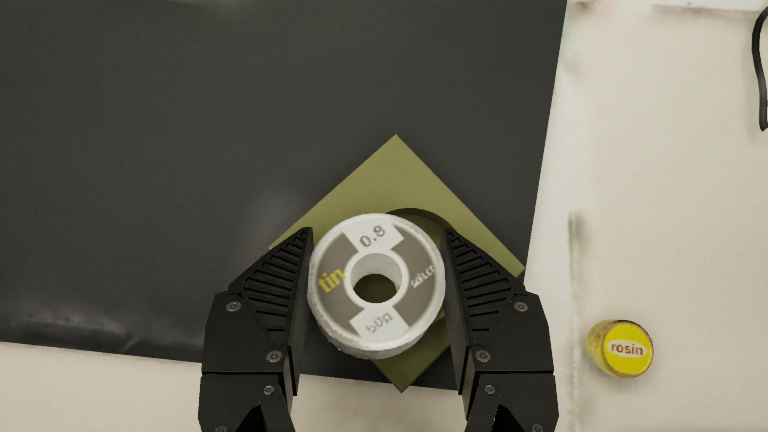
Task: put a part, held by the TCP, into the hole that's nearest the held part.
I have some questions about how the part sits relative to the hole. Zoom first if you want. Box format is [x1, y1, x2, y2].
[230, 142, 520, 432]
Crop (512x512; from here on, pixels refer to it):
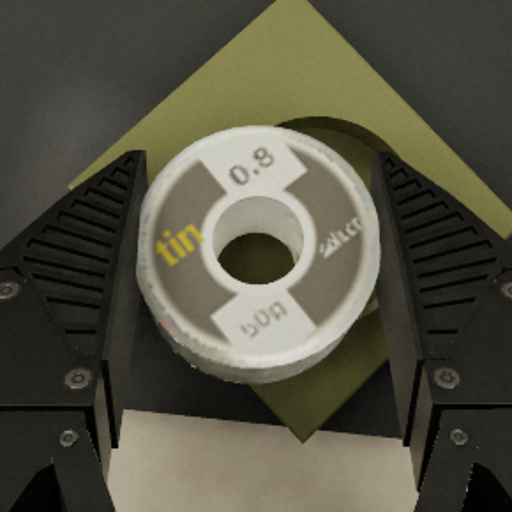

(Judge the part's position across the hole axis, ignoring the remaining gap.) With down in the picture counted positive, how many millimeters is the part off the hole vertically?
14.0 mm

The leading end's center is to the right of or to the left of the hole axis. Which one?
left

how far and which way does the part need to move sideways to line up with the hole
17.2 mm right

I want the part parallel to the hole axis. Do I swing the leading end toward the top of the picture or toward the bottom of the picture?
up

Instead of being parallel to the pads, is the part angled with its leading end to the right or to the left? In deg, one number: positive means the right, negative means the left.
-2
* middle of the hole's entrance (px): x=317, y=220
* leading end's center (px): x=255, y=271
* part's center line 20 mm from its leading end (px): x=258, y=251
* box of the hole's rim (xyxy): [211, 116, 421, 328]
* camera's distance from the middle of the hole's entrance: 23.8 cm
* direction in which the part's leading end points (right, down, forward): [-0.06, 0.39, 0.92]
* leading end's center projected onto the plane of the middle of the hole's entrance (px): x=254, y=271
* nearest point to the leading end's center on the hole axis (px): x=320, y=217
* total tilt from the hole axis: 13 degrees
